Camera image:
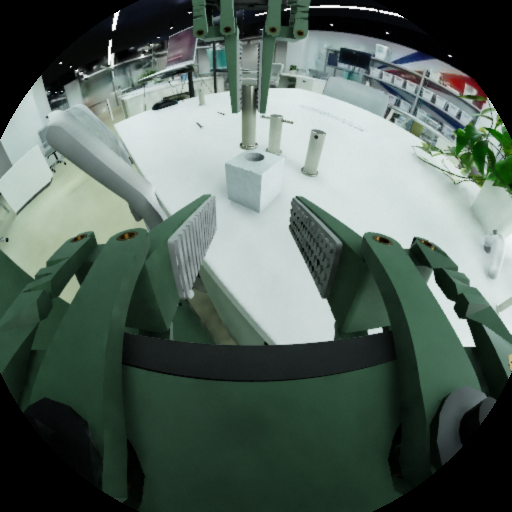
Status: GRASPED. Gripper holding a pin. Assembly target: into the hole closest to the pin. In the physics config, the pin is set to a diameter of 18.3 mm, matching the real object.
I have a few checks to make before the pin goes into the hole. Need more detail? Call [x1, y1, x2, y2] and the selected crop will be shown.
[190, 110, 290, 210]
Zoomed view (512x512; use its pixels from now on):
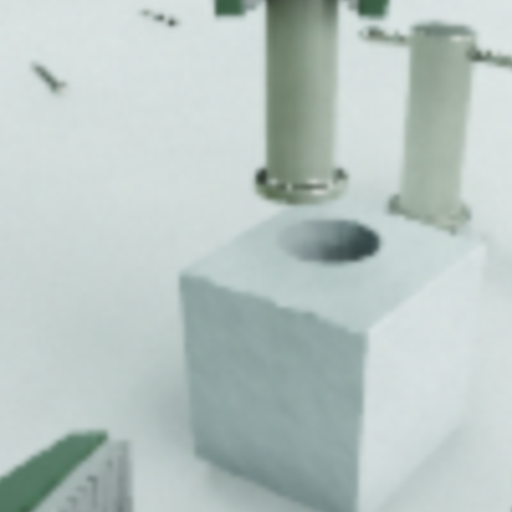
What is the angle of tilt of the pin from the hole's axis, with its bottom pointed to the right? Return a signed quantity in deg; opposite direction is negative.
0
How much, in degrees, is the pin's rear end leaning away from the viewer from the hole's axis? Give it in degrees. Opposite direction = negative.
3
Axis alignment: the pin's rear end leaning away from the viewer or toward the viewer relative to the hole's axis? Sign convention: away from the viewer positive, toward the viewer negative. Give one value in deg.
3
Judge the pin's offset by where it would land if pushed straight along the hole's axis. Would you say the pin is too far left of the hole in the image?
Yes
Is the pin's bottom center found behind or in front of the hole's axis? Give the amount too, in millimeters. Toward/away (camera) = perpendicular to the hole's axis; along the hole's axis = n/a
Hard to tell from this view: probably between 4.0 mm in front and 7.0 mm behind. I'd look again from closer, or from another side.
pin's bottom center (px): (300, 189)
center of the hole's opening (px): (329, 240)
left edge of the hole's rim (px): (276, 239)
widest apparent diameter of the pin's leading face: 94 px
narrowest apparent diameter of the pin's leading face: 31 px
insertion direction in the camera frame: [-0.03, 0.56, 0.83]
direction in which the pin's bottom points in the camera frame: [-0.02, 0.61, 0.80]
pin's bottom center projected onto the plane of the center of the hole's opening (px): (299, 244)
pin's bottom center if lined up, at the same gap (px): (330, 186)
